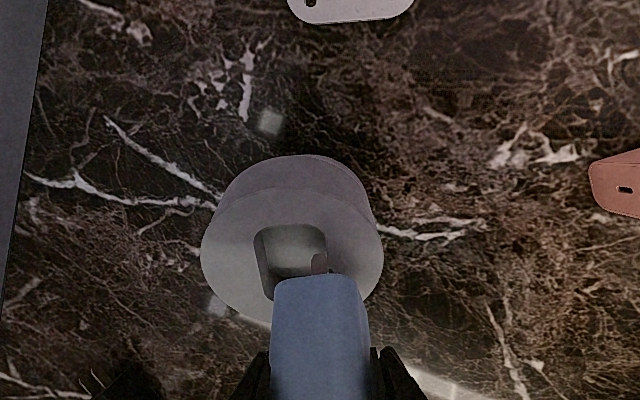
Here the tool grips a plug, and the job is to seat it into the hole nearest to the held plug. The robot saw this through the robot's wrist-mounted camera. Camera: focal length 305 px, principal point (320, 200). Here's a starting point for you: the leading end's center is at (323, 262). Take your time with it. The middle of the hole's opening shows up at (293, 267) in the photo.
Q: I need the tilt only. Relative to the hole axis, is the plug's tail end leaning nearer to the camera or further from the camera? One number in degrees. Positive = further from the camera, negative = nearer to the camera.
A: +18.3
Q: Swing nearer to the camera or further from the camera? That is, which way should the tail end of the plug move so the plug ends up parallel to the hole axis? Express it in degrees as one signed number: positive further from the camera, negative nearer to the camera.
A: -18.3
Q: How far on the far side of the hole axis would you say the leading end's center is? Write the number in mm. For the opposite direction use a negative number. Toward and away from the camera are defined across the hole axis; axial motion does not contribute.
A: -9
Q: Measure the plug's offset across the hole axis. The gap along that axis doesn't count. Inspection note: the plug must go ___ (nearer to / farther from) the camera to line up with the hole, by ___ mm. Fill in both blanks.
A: Farther from, 9 mm
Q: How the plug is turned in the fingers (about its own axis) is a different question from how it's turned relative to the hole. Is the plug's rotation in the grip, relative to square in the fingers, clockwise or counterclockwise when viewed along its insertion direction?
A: Counterclockwise
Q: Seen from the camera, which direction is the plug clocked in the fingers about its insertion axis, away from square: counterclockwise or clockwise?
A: counterclockwise
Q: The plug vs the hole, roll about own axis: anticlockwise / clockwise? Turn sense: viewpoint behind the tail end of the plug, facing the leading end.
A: anticlockwise
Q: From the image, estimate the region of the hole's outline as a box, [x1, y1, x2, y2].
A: [253, 224, 328, 303]
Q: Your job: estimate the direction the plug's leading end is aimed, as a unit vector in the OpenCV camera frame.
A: [-0.01, -0.76, 0.66]
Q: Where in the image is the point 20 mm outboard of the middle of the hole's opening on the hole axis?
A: (290, 305)
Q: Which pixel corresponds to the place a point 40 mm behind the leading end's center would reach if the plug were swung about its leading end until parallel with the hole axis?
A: (328, 360)
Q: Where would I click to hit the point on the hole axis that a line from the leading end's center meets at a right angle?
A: (292, 278)
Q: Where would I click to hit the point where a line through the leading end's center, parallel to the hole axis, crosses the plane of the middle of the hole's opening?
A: (322, 252)
